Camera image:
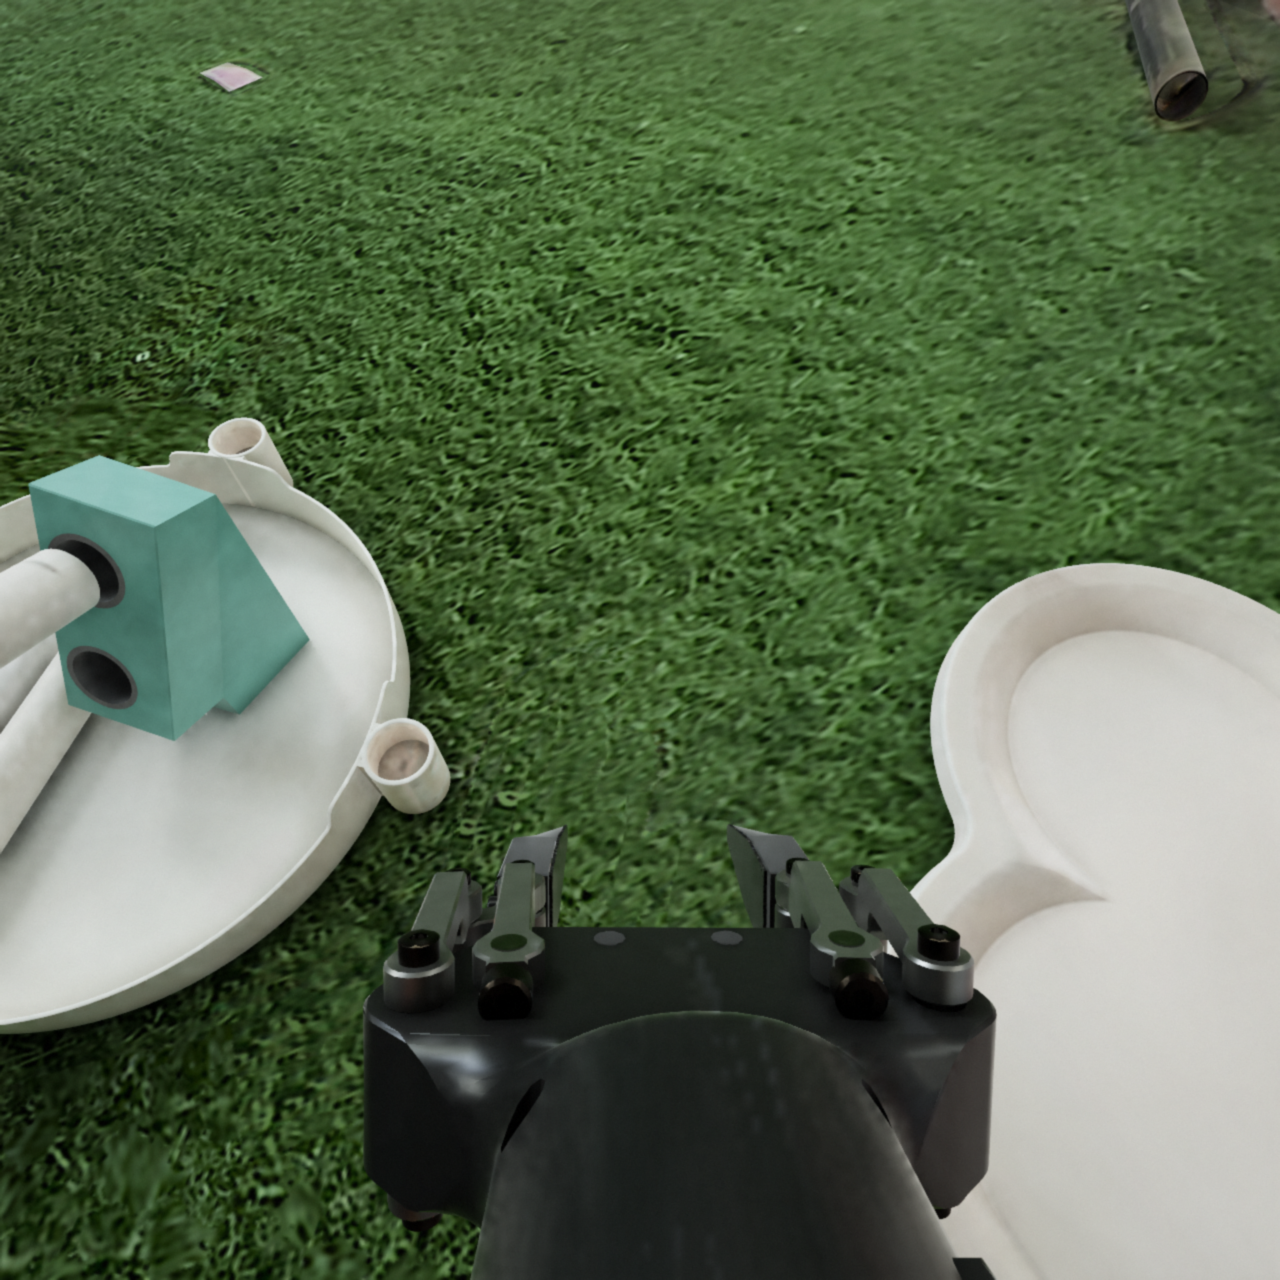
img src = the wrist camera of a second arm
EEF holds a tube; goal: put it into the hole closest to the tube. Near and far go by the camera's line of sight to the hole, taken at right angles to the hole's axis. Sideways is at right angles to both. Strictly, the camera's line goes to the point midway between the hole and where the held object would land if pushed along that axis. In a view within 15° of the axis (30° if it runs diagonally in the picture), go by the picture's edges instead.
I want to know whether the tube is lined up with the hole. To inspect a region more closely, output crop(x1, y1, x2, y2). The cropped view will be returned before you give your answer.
crop(10, 470, 190, 650)
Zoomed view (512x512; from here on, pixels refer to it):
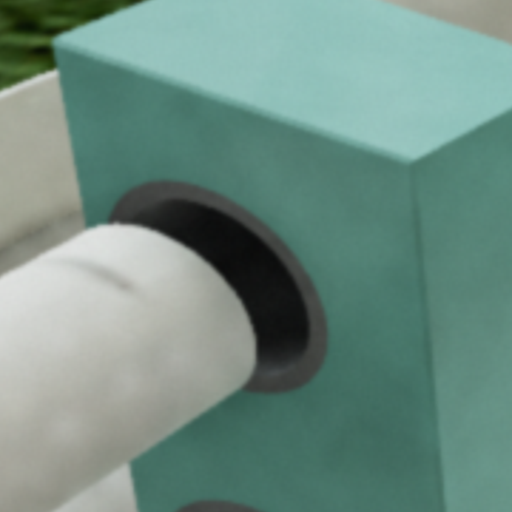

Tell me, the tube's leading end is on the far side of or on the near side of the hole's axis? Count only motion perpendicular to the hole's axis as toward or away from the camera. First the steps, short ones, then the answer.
Leading end at x=162, y=312, hole at x=217, y=290
Gap along the axis ≈ 8.2 mm
Pushed straight in, it lands at x=205, y=288
Its miss has a component of 8.7 px to the far side
Scale that way ≈ 4.5 px/mm
Offset = 8.7 / 4.5 = 1.9 mm
Answer: Far side

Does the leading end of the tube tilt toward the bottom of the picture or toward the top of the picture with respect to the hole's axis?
Up

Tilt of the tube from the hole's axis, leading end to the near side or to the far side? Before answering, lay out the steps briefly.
Leading end at x=162, y=312
20 mm back along its center line: x=57, y=375
If it were straight, that would be at x=49, y=373
The difference has a component of 4.2 px to the near side
At about 4.62 px/mm, that's 4.2 / 4.62 = 0.9 mm
Its rear end leans asin(0.9 / 20) = 3° that way, so its leading end points to the far side
Answer: Far side

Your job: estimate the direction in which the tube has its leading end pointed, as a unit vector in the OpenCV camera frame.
[0.13, -0.52, 0.84]

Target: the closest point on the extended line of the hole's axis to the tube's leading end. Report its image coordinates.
x=174, y=313
